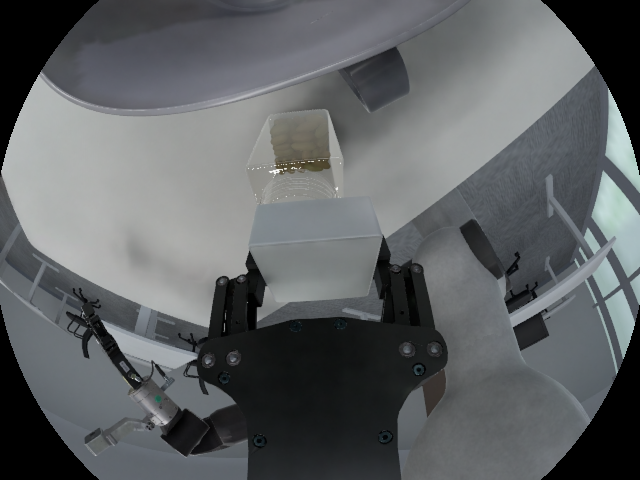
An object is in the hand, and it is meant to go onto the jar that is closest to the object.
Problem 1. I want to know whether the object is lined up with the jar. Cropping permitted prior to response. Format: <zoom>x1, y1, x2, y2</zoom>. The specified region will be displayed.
<zoom>270, 140, 440, 310</zoom>
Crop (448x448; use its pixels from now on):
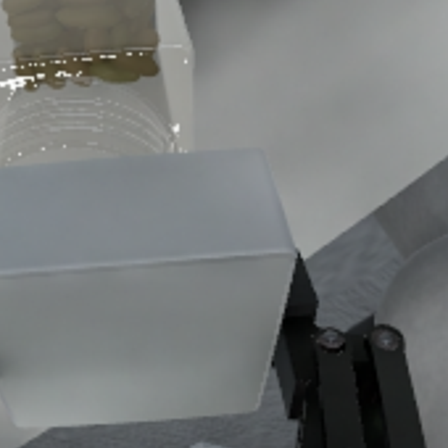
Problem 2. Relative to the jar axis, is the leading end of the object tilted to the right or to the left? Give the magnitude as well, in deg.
0 deg
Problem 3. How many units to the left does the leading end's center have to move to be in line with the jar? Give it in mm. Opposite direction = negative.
+10.4
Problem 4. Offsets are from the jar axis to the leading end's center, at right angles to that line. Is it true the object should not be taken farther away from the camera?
Yes
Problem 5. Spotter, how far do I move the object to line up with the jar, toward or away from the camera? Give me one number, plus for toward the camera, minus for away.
+6.6 mm
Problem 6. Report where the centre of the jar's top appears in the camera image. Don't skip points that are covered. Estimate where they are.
(74, 227)
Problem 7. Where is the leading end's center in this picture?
(123, 258)
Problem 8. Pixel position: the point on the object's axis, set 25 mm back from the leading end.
(128, 357)
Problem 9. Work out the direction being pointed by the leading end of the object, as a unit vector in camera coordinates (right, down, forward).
[-0.05, -0.76, 0.65]
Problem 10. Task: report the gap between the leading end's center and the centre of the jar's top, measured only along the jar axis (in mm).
3.2 mm
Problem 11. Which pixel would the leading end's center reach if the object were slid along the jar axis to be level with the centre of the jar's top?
(122, 247)
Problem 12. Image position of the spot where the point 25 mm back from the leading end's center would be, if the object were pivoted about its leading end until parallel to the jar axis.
(129, 357)
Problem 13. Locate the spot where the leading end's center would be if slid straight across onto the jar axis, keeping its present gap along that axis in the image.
(74, 238)
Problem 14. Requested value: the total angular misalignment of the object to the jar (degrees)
0 deg
